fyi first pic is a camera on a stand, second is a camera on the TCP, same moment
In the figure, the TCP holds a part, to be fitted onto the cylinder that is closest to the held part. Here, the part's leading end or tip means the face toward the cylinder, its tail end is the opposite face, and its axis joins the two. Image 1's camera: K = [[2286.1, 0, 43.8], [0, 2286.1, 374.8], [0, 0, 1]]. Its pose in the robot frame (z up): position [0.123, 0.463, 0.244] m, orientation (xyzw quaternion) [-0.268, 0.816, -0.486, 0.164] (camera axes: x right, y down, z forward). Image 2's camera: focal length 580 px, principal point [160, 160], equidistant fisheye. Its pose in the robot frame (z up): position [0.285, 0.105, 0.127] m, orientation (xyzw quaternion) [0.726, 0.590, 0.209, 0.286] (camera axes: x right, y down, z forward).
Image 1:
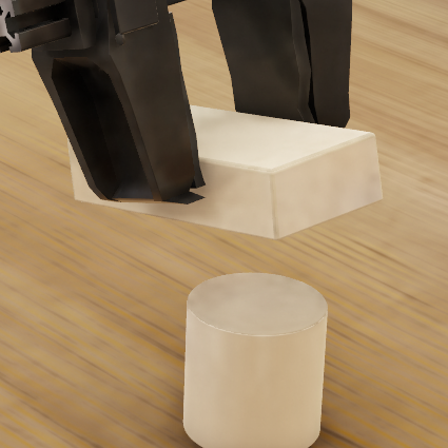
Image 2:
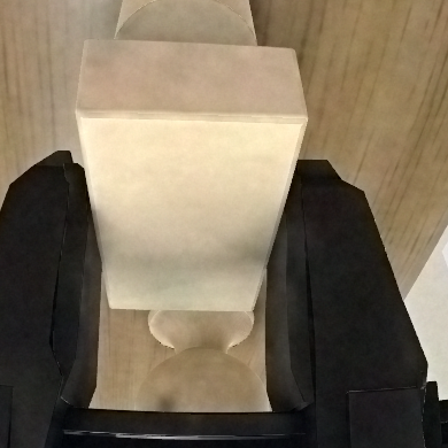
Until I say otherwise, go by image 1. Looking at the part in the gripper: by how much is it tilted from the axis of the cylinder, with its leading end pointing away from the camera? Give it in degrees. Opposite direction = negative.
-7
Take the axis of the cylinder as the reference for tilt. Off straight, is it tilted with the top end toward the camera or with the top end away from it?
Top away
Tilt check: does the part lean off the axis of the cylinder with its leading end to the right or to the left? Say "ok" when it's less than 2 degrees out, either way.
right
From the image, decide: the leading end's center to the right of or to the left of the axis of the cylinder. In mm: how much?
left, 7.7 mm
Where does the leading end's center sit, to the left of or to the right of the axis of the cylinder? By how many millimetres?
left, 7.7 mm
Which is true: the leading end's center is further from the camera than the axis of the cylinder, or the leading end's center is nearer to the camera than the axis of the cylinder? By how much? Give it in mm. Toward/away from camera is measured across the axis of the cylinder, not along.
further, 6.6 mm
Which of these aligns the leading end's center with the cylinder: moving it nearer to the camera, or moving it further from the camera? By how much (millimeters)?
nearer, 6.6 mm
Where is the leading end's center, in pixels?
[224, 200]
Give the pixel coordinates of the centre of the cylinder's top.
[257, 302]
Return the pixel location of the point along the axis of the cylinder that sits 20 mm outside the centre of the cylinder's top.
[261, 215]
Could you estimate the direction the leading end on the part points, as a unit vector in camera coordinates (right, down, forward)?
[0.12, 0.93, 0.34]
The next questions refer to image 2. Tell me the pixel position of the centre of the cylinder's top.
[184, 63]
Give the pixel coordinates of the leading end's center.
[186, 170]
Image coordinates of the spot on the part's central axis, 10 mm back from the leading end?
[185, 217]
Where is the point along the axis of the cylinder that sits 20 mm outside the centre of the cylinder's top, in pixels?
[184, 125]
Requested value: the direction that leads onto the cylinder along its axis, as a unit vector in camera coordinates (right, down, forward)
[0.03, -0.66, 0.75]
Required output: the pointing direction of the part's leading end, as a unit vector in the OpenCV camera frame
[0.03, -0.79, 0.62]
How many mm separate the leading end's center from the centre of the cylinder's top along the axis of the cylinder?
20.1 mm
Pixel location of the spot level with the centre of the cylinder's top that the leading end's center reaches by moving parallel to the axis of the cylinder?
[186, 104]
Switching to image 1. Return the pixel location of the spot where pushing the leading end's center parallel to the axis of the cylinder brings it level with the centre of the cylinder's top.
[221, 287]
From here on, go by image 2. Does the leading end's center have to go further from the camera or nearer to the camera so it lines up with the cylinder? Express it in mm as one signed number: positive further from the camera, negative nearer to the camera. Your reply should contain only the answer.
-10.1
